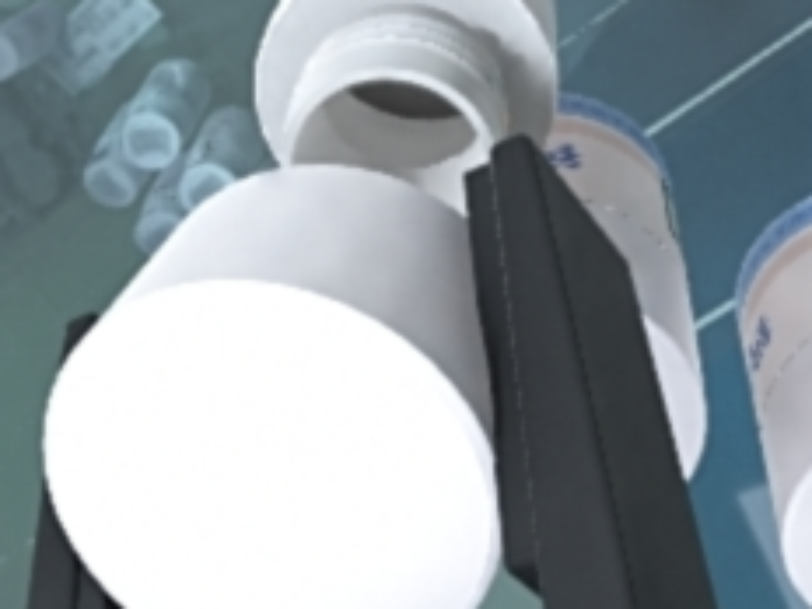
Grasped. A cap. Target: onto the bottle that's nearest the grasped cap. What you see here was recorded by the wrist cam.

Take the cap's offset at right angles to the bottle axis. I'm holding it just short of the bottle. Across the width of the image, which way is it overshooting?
To the left.

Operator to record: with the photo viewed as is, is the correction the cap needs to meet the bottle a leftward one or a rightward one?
Rightward

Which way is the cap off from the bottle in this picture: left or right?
left

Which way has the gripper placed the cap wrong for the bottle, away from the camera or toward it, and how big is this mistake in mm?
Away from the camera, 2.9 mm.

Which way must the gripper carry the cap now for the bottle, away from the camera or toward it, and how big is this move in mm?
Toward the camera, 2.9 mm.

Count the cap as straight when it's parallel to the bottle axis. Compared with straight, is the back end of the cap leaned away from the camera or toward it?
Toward the camera

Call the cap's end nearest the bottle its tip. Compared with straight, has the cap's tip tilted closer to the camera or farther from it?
Farther from the camera.

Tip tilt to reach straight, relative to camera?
2° toward the camera.

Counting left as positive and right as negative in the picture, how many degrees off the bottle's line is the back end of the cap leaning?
8°
